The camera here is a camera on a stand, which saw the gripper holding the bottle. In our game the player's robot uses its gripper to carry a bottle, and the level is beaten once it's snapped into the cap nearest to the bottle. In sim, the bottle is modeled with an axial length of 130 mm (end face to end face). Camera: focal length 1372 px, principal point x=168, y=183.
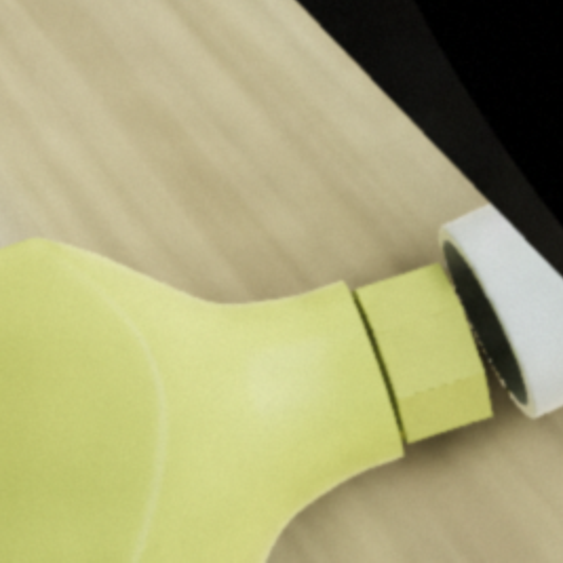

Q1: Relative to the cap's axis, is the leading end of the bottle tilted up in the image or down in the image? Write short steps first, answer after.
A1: Leading end at x=461, y=338
50 mm back along its center line: x=96, y=462
If it were straight, that would be at x=111, y=501
The difference has a component of 42.3 px up in the image
At about 7.82 px/mm, that's 42.3 / 7.82 = 5.4 mm
Its rear end leans asin(5.4 / 50) = 6° that way, so its leading end points down in the image
Answer: Down

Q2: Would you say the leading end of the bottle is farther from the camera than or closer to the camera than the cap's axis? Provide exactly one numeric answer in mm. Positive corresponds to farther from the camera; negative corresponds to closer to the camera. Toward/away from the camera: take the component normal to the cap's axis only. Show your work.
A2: Leading end at x=461, y=338, cap at x=485, y=321
Gap along the axis ≈ 3.4 mm
Pushed straight in, it lands at x=485, y=327
Its miss has a component of 2.4 px farther from the camera
Scale that way ≈ 1.15 px/mm
Offset = 2.4 / 1.15 = 2.1 mm
Answer: 2.1

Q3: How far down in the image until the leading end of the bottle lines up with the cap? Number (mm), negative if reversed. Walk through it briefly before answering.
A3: Leading end at x=461, y=338, cap at x=485, y=321
Gap along the axis ≈ 3.4 mm
Pushed straight in, it lands at x=485, y=327
Its miss has a component of 4.7 px down in the image
Scale that way ≈ 7.92 px/mm
Offset = 4.7 / 7.92 = 0.6 mm
Answer: -0.6
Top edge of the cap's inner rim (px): x=443, y=239
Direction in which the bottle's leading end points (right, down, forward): [0.95, -0.32, -0.02]
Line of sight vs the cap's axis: 82 degrees
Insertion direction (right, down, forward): [0.90, -0.43, -0.01]
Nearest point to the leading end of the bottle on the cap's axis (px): x=461, y=333
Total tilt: 6 degrees
